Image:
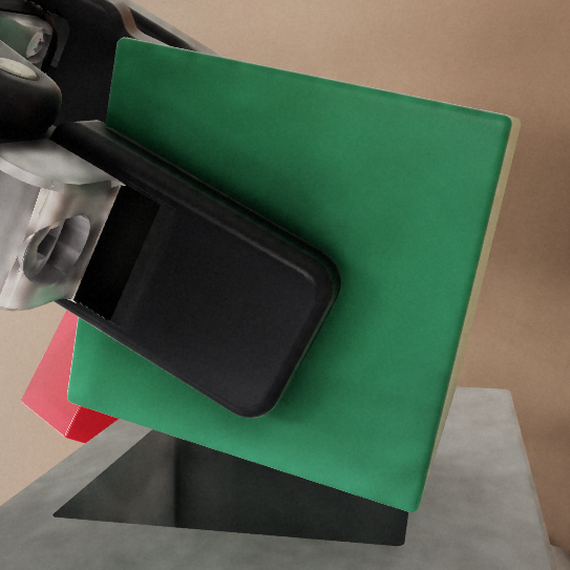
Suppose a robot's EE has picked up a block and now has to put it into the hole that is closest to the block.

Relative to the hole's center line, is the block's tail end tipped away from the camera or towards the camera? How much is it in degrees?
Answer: Towards, 7°

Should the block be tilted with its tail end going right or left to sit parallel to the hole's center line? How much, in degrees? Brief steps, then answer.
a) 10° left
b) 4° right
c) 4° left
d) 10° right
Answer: Leading end at (289, 393)
30 mm back along its center line: (326, 206)
If it were straight, that would be at (290, 200)
The difference has a component of 35.1 px right
At about 6.66 px/mm, that's 35.1 / 6.66 = 5.3 mm
Its tail end leans asin(5.3 / 30) = 10° that way, so its leading end points left
So: a

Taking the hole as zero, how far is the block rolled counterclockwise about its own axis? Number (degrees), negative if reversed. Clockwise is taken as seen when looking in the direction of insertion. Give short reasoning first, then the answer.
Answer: Across its leading end, its midline runs from (150, 351) to (440, 438)
Matched to the hole, that would run from (143, 356) to (442, 432)
So it's rolled about 5° clockwise
So: -5

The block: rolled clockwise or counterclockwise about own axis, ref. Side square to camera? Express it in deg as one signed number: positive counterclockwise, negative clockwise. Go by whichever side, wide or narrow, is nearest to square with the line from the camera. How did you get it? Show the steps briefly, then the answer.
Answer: Across its leading end, its midline runs from (150, 351) to (440, 438)
Square to the camera, that would run from (136, 363) to (441, 423)
So it's rolled about 14° clockwise
So: -14

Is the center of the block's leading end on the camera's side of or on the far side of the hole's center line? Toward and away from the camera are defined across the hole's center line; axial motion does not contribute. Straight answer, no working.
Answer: Camera's side

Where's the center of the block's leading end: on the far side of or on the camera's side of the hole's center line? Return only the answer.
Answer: Camera's side

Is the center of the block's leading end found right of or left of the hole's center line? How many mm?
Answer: Right, 3.9 mm
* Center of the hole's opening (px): (264, 463)
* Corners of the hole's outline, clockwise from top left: (49, 516), (175, 409), (420, 424), (404, 546)
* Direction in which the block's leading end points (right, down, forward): [-0.20, 0.96, 0.19]
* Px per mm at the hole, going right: 5.9
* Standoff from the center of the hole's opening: 15.0 mm
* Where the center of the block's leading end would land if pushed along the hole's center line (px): (288, 487)
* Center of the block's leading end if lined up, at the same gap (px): (265, 376)
